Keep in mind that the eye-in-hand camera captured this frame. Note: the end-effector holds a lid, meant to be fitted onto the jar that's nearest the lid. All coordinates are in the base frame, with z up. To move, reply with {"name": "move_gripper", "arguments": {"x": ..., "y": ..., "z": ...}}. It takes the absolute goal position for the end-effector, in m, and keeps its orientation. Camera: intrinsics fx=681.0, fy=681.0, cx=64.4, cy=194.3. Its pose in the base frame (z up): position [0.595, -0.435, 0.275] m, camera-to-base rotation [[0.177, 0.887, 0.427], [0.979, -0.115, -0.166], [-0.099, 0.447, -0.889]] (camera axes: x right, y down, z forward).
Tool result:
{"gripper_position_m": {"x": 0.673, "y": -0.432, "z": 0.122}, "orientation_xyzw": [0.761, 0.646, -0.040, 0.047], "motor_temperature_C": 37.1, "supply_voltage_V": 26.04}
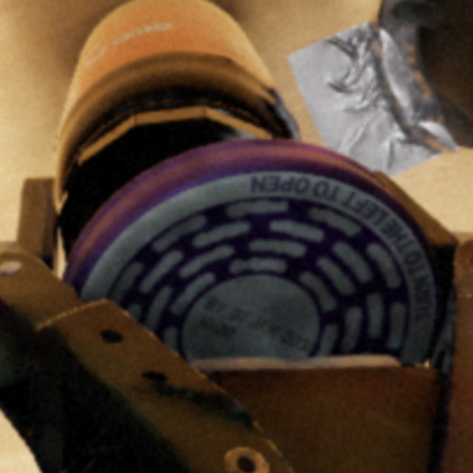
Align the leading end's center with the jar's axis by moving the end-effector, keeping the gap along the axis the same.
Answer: {"name": "move_gripper", "arguments": {"x": 0.678, "y": -0.441, "z": 0.122}}
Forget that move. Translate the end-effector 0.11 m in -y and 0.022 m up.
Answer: {"name": "move_gripper", "arguments": {"x": 0.673, "y": -0.542, "z": 0.144}}
